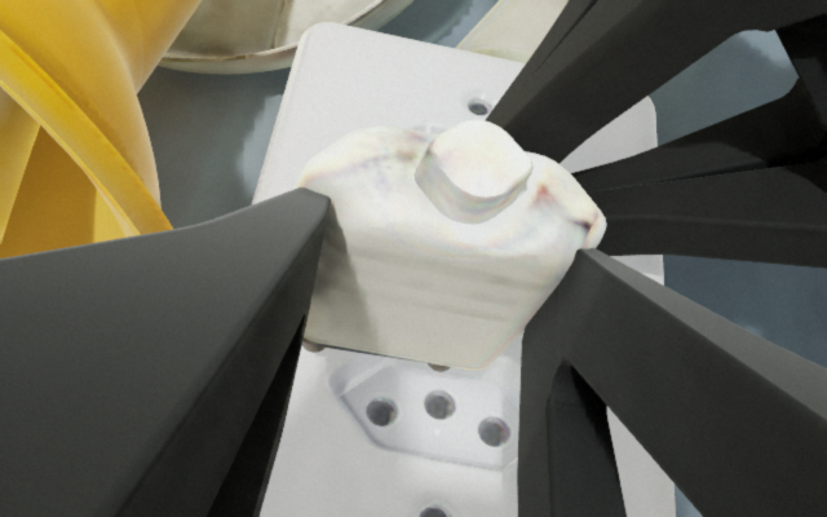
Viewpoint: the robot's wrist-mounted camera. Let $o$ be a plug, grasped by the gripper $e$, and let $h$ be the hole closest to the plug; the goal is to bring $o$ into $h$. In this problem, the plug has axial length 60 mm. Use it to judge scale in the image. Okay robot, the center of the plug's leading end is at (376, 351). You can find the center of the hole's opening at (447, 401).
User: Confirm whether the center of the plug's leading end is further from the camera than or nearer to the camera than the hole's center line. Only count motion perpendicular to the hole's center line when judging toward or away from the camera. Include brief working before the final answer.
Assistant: Lower end at (376, 351), hole at (447, 401)
Gap along the axis ≈ 4.2 mm
Pushed straight in, it lands at (373, 362)
Its miss has a component of 8.0 px further from the camera
Scale that way ≈ 5.72 px/mm
Offset = 8.0 / 5.72 = 1.4 mm
Answer: further
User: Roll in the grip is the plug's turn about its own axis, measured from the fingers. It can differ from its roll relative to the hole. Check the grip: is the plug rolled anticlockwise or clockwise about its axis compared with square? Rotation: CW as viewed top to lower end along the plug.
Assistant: anticlockwise
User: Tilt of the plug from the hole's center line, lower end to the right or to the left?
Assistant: left
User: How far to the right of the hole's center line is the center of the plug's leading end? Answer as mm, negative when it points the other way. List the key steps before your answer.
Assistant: Lower end at (376, 351), hole at (447, 401)
Gap along the axis ≈ 4.2 mm
Pushed straight in, it lands at (373, 362)
Its miss has a component of 82.9 px to the left
Scale that way ≈ 6.27 px/mm
Offset = 82.9 / 6.27 = 13.2 mm
Answer: -13.2
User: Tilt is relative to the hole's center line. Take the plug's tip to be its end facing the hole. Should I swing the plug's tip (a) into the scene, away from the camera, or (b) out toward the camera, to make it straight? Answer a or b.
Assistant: b
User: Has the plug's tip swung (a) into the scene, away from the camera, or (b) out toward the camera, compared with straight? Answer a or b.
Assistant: a
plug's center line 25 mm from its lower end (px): (407, 294)
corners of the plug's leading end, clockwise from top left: (303, 326), (450, 349), (448, 375), (299, 353)
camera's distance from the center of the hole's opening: 13.3 cm
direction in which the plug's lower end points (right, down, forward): [-0.20, 0.40, 0.90]
